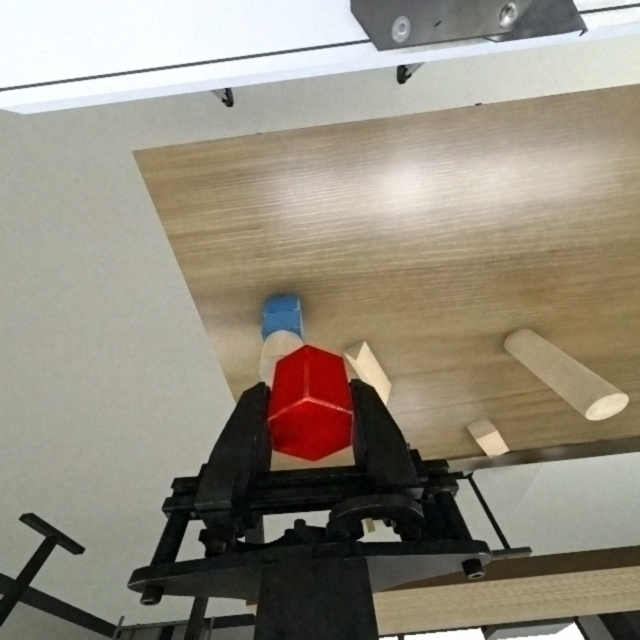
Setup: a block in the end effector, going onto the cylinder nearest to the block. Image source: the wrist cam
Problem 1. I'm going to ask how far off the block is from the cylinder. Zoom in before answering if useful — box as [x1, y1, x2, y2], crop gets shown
[190, 250, 400, 460]
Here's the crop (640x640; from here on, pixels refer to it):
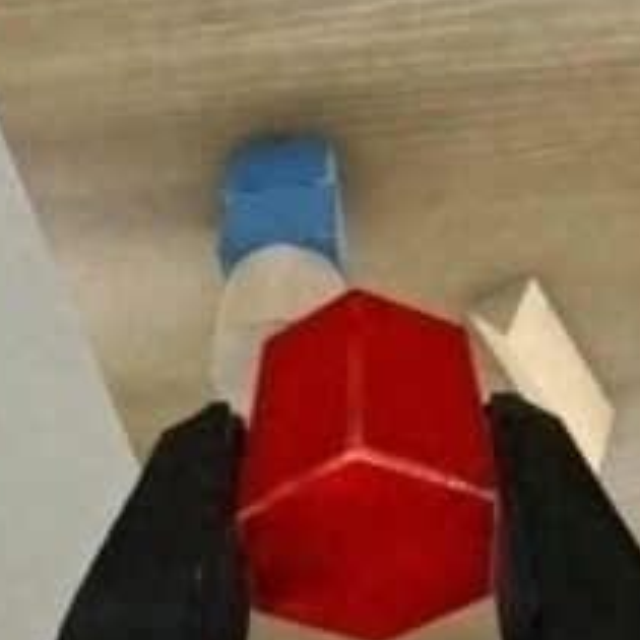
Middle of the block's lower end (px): x=367, y=377
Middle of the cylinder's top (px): x=276, y=374
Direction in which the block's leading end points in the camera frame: [-0.04, -0.46, 0.89]
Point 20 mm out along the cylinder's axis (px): x=267, y=446
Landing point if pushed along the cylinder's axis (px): x=366, y=332
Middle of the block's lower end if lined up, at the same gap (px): x=270, y=421
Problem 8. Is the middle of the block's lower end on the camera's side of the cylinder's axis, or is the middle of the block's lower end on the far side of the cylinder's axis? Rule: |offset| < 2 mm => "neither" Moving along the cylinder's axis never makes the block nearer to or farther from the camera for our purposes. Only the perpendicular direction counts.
Camera's side
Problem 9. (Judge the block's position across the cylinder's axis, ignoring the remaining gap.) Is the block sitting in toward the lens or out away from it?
in
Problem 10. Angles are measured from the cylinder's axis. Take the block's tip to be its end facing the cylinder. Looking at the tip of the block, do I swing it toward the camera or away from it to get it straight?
Toward
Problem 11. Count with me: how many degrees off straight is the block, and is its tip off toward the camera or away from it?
2 degrees, away from the camera.
